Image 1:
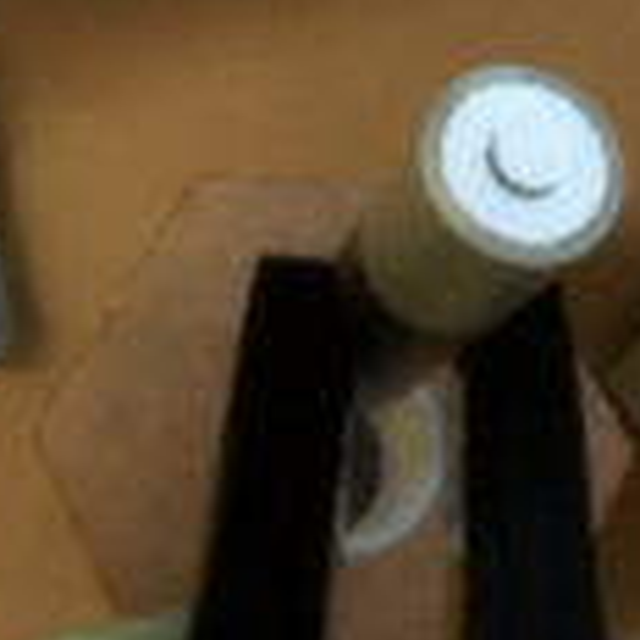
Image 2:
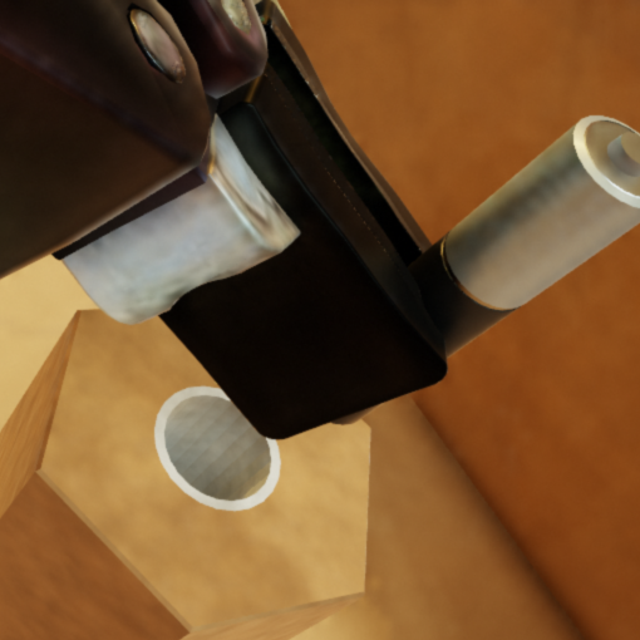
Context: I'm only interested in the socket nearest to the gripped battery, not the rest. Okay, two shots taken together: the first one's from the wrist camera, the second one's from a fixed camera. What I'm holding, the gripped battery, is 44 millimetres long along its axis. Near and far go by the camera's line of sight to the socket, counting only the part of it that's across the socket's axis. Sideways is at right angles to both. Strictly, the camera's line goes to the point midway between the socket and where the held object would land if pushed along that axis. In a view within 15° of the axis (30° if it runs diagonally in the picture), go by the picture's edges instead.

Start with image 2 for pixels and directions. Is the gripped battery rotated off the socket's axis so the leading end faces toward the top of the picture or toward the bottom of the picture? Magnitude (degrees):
up, 3°

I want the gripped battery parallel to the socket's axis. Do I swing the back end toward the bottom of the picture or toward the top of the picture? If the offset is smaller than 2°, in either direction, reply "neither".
up

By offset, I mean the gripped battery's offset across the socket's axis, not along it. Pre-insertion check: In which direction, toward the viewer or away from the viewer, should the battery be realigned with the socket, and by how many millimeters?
Toward the viewer, 3.9 mm

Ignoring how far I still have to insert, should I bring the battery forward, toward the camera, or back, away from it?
I should bring it forward.
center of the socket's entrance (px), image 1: [339, 440]
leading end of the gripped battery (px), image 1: [361, 341]
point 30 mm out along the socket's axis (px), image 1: [409, 398]
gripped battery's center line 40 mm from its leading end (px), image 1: [511, 180]
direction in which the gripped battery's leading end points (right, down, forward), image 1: [-0.14, 0.40, 0.91]
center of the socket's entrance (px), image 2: [218, 446]
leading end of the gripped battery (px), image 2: [330, 388]
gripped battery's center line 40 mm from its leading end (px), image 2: [600, 177]
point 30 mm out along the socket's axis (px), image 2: [346, 321]
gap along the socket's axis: 17.7 mm
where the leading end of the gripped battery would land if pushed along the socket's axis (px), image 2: [256, 454]
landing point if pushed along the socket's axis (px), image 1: [326, 373]
